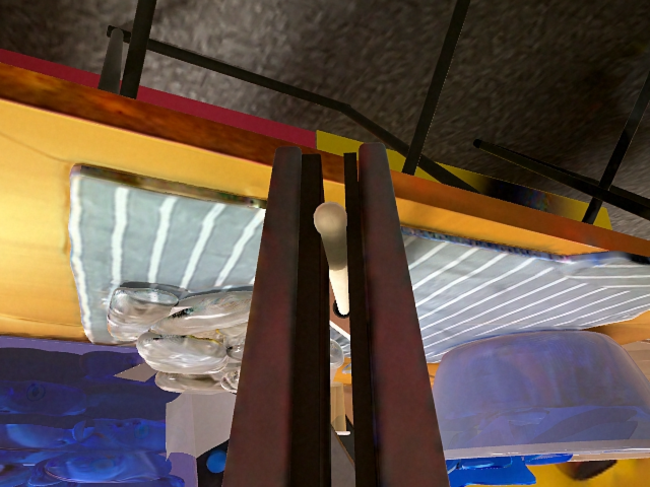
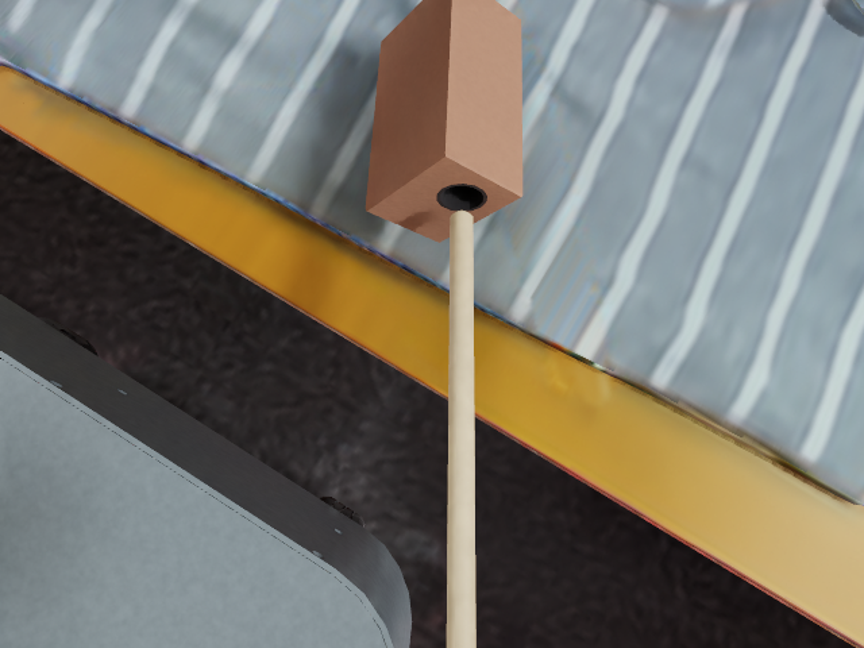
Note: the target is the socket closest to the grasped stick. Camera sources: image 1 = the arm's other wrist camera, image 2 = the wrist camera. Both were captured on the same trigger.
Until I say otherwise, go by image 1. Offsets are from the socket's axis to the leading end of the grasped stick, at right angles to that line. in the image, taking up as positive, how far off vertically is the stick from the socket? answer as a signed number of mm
-1.6 mm
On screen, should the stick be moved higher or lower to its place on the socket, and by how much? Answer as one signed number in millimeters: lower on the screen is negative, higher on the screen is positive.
+1.6 mm
